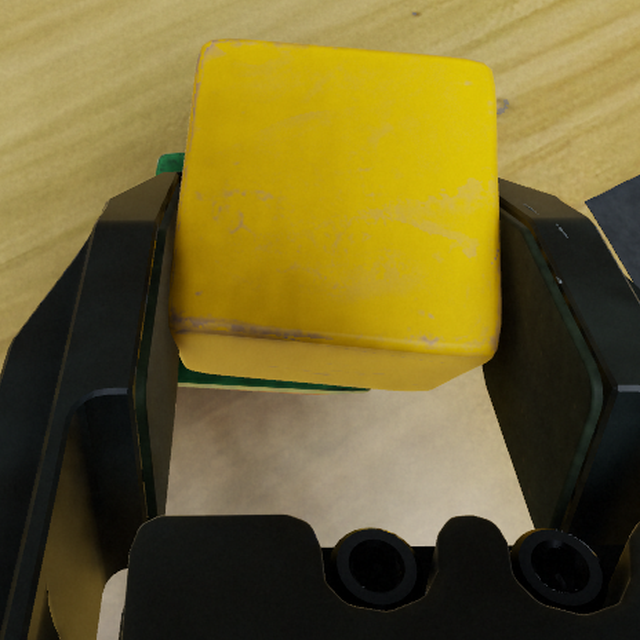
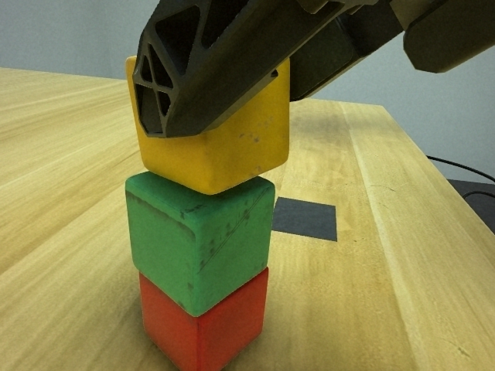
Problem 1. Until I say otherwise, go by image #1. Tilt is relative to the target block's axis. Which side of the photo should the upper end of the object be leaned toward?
The right.
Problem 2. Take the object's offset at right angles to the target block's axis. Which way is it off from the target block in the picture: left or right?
Right
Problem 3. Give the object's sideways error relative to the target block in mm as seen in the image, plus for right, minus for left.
+8.0 mm
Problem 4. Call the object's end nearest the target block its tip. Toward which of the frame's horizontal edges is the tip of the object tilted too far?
Toward the bottom edge
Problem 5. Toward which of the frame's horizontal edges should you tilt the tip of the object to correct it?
Toward the top edge
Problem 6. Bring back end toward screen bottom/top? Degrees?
Toward screen bottom, 6°
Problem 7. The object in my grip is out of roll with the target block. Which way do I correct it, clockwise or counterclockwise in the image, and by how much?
Counterclockwise, by 2°.
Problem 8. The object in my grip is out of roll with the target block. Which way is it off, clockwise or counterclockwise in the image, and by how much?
Clockwise, by 2°.
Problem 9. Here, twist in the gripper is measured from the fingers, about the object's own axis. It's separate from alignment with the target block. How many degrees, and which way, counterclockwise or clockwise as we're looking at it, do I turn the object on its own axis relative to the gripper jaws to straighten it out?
6 degrees counterclockwise
